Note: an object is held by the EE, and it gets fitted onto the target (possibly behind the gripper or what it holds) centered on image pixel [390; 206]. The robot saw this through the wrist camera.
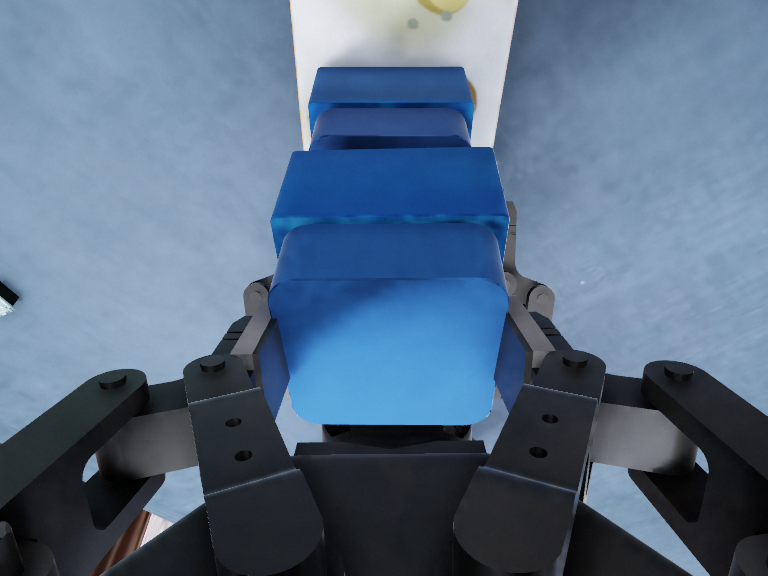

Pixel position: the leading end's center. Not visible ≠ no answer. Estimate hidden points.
(393, 231)
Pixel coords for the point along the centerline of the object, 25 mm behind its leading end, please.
(392, 278)
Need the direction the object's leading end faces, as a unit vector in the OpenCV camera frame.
[0.03, -0.67, 0.74]
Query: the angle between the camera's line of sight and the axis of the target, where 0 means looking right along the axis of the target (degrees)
33
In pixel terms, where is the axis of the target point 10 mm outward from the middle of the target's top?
(390, 221)
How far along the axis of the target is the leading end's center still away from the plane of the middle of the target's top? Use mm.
20.7 mm
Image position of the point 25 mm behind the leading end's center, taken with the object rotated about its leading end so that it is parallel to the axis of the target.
(393, 278)
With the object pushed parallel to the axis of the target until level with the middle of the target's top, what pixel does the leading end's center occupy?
(393, 200)
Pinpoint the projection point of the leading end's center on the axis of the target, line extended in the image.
(390, 238)
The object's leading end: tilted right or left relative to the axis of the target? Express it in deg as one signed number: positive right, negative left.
1
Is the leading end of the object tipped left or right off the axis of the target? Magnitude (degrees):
1 degree right
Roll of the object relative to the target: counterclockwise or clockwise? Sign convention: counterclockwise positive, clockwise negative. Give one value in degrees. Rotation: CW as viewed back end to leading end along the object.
1
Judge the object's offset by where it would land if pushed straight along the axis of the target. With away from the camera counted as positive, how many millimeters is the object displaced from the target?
-3.0 mm
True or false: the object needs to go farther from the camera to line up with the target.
True
